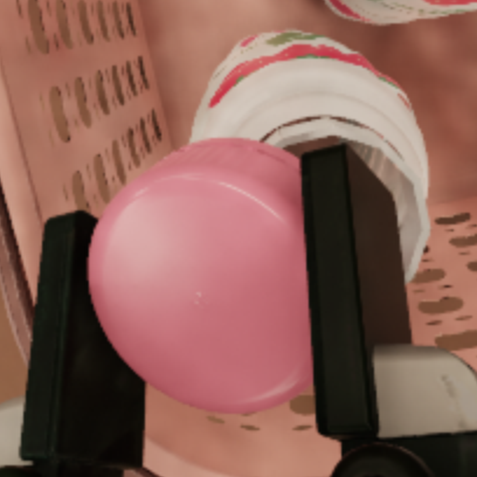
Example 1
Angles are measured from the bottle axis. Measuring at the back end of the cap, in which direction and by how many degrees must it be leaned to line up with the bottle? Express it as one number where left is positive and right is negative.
-19°
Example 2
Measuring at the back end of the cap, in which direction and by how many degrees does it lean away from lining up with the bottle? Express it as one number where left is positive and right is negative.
+19°
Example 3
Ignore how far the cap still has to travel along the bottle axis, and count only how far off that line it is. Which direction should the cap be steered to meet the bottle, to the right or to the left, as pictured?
It should be steered to the right.
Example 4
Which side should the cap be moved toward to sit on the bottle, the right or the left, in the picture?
right
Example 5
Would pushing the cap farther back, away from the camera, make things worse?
Yes
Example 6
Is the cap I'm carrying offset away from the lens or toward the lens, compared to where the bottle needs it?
It's offset away from the lens.
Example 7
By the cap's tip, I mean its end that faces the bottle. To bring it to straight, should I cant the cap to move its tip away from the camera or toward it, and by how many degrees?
Tip away from the camera, 5°
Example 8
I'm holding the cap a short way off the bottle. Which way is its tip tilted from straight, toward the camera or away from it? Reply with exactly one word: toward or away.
toward
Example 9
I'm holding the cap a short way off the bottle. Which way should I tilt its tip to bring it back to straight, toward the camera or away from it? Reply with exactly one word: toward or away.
away
